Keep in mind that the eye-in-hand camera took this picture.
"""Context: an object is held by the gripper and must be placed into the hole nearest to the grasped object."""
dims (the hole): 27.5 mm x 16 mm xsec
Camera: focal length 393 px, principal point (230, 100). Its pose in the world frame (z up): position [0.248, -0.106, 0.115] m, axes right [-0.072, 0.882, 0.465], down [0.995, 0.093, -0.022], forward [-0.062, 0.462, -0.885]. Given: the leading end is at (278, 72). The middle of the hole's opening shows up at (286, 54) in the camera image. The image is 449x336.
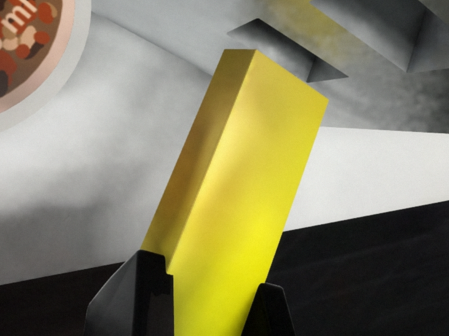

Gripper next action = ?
Roll the object 9° counterclockwise, as seen from its back end. Then slide it straight in.

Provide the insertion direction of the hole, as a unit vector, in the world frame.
[-0.94, 0.33, 0.00]

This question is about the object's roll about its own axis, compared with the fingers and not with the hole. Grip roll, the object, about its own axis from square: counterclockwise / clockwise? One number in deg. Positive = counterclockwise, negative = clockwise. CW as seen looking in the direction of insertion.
-7

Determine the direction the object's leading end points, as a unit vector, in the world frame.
[-0.94, 0.33, 0.04]

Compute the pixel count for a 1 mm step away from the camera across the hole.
1.6

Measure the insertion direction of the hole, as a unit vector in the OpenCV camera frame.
[0.36, -0.91, 0.21]

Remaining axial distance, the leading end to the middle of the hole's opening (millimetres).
5 mm

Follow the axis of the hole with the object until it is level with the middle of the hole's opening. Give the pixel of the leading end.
(284, 54)

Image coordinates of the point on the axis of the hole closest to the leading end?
(279, 72)
